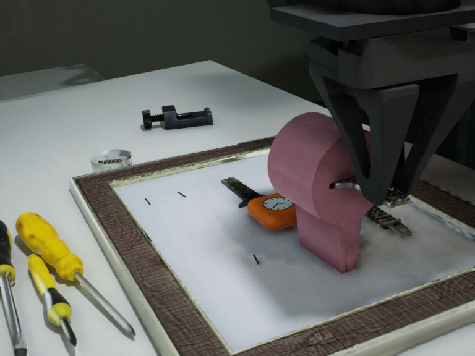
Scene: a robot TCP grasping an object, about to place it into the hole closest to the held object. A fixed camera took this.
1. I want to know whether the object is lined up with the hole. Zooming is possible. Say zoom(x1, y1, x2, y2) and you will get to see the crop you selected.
zoom(290, 80, 440, 230)
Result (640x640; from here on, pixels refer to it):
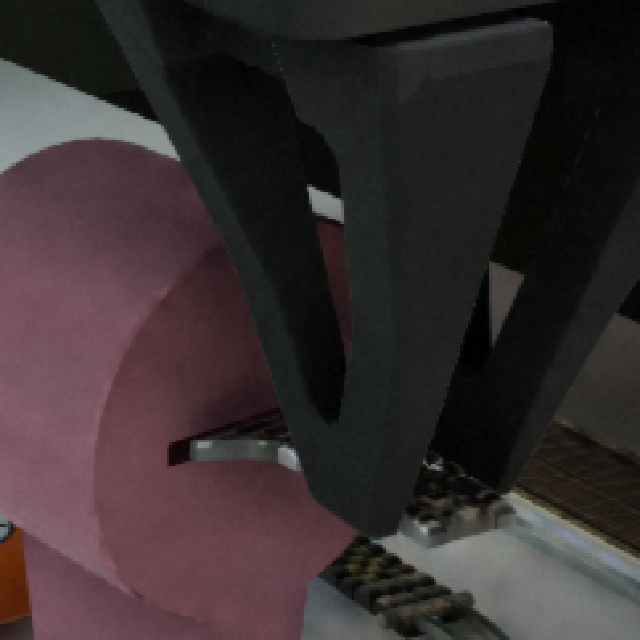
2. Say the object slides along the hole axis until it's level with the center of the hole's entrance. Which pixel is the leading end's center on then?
[269, 411]
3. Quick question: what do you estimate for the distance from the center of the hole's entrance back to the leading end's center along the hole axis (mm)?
2.5 mm
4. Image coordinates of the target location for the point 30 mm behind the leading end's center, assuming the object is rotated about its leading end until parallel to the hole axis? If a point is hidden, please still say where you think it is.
[441, 494]
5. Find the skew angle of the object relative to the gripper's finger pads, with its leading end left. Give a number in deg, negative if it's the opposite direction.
9
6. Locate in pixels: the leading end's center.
[282, 417]
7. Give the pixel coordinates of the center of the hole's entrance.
[263, 424]
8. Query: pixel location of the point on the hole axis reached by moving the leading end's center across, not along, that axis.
[275, 430]
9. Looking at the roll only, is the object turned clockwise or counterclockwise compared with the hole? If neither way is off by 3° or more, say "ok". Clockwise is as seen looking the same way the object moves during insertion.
ok
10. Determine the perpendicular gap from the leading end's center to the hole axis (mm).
2.0 mm
